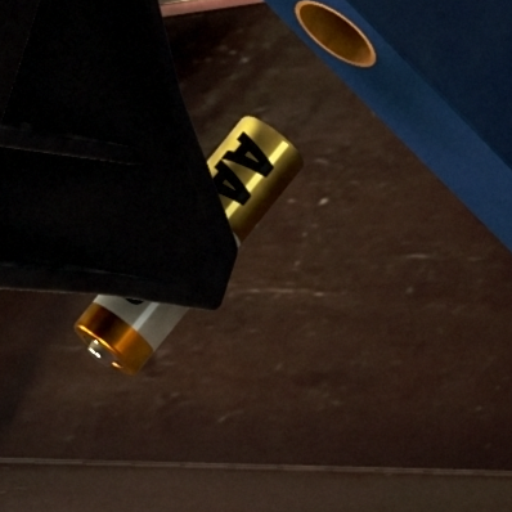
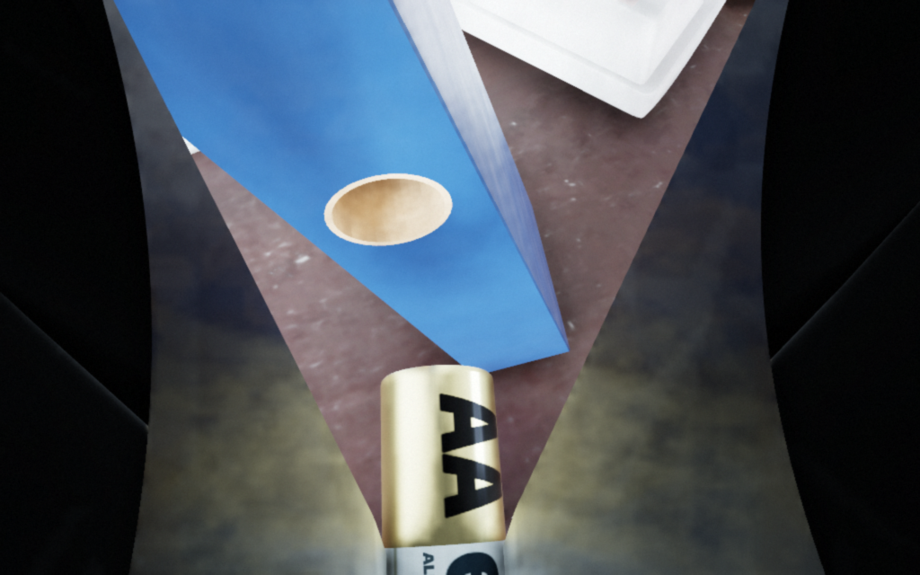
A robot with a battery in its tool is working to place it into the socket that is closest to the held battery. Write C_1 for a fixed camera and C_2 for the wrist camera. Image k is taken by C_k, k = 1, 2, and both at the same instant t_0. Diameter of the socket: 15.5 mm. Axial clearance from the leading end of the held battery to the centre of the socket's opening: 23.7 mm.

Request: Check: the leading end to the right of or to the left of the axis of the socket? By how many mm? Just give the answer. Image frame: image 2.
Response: 2.9 mm right
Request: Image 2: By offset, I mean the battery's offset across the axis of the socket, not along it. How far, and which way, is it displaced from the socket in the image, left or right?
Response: 2.9 mm right
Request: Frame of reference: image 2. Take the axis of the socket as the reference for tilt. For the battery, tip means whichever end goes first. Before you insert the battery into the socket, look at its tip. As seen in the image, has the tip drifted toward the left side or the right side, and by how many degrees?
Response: The right side, 6 degrees
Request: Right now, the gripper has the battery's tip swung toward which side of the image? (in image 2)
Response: Right
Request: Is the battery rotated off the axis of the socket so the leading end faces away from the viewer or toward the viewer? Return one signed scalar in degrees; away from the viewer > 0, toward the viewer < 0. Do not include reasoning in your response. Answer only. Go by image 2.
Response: -3
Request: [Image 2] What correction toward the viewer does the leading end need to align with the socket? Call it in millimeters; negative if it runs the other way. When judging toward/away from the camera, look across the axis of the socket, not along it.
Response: +1.6
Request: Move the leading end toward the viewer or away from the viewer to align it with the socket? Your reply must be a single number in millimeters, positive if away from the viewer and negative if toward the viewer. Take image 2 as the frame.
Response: -1.6
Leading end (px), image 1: (274, 140)
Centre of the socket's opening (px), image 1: (335, 33)
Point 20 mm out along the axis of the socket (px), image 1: (271, 116)
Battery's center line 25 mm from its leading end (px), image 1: (187, 247)
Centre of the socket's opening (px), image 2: (389, 212)
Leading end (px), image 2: (436, 377)
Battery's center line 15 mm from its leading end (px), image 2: (442, 507)
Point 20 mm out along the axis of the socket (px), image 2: (408, 349)
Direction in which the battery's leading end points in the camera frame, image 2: [-0.06, -0.93, 0.37]
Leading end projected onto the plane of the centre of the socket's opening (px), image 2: (410, 216)
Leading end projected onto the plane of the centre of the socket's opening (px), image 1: (350, 41)
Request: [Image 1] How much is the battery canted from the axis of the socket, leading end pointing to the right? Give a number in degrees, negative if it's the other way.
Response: +1
